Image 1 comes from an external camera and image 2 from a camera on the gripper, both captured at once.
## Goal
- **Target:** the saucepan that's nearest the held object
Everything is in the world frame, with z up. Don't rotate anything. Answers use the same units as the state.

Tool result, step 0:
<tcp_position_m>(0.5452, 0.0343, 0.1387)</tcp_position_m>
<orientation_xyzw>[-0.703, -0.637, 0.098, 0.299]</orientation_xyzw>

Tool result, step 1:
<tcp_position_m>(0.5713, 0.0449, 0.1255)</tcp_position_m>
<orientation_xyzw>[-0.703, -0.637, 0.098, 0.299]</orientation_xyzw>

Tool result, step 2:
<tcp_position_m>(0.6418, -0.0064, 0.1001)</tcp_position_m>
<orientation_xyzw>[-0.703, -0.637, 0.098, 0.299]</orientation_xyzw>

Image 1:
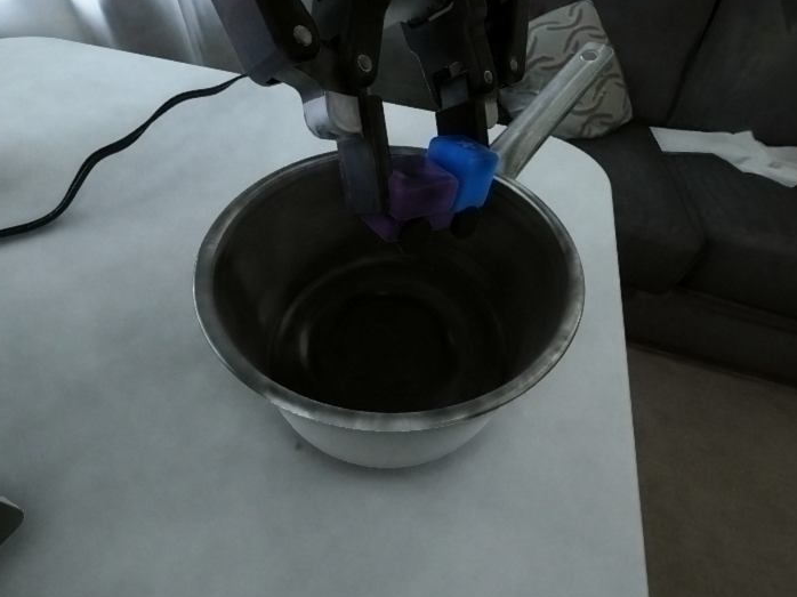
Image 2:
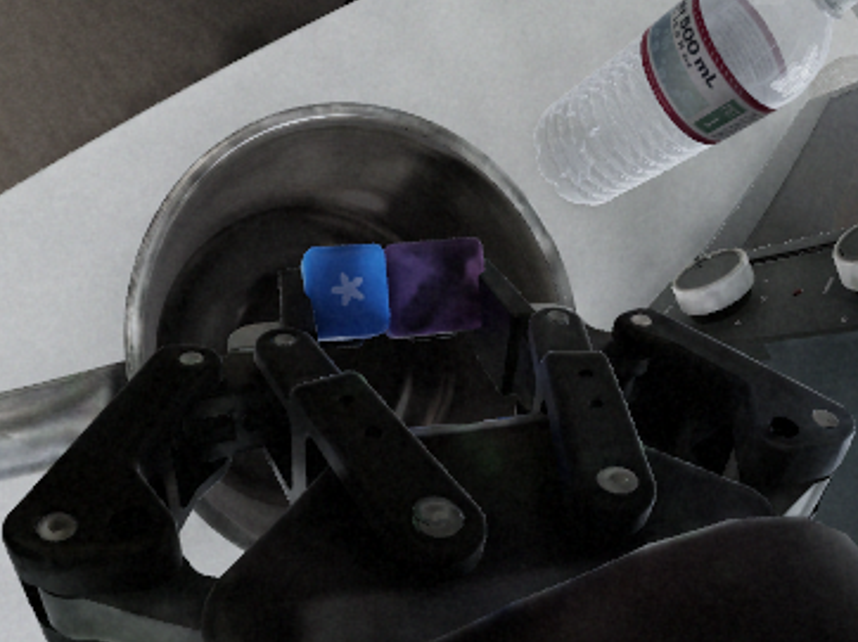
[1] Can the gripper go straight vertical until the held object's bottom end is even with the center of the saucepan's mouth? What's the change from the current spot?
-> (0.0000, 0.0000, -0.0084)
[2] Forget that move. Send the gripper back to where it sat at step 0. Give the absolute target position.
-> (0.5452, 0.0343, 0.1387)
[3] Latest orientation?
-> [-0.703, -0.637, 0.098, 0.299]
